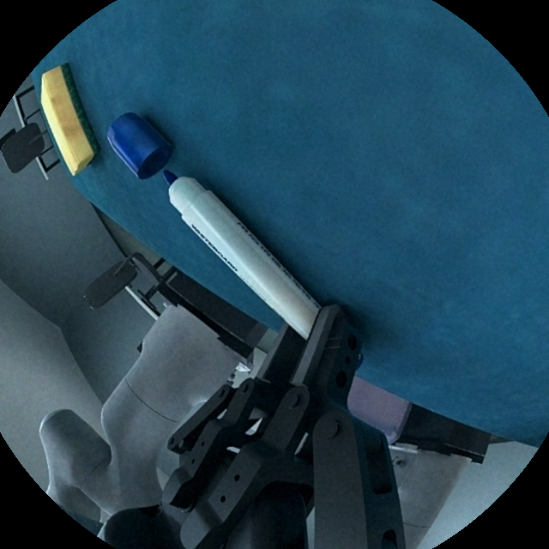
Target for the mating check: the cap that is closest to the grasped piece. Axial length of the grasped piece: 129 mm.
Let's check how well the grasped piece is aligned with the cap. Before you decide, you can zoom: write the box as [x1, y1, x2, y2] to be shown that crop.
[120, 120, 220, 220]
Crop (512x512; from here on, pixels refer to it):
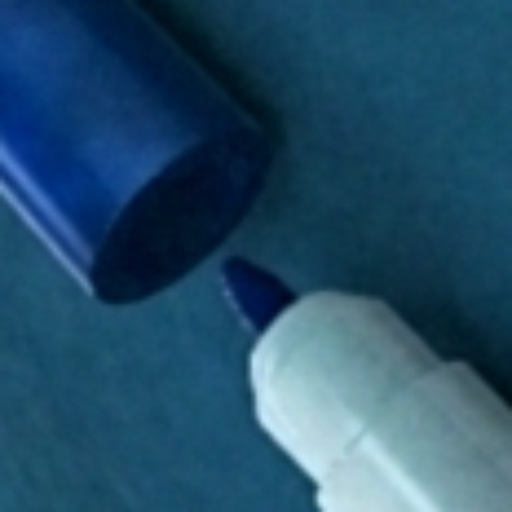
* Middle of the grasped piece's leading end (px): (229, 264)
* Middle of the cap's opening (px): (184, 220)
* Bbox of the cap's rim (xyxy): [118, 156, 249, 283]
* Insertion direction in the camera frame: [-0.66, -0.69, -0.28]
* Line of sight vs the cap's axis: 63 deg
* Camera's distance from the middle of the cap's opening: 10.0 cm
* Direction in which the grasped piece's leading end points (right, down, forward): [-0.67, -0.69, -0.26]
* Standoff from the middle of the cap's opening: 7.1 mm
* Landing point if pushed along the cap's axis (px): (178, 210)
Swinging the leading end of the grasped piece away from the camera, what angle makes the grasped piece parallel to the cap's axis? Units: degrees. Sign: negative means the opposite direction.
-1
